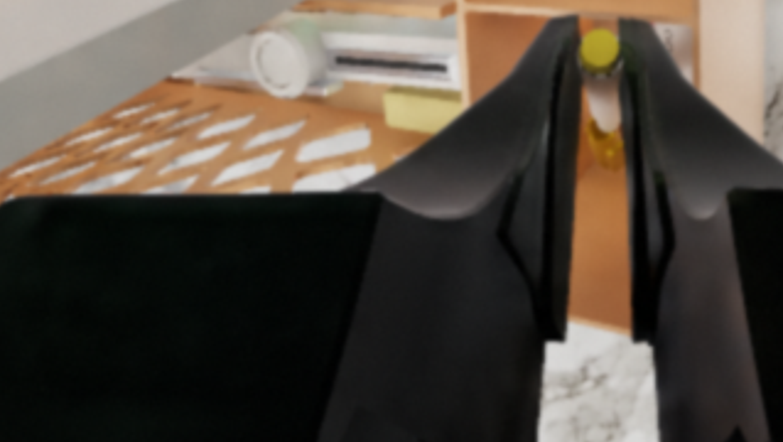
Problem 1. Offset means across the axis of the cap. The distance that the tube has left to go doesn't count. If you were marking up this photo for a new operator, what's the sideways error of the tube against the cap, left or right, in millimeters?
Right, 2.7 mm
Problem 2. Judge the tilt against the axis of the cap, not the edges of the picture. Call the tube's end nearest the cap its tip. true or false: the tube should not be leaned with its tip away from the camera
true
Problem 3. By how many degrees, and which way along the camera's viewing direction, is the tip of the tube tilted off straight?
14° away from the camera
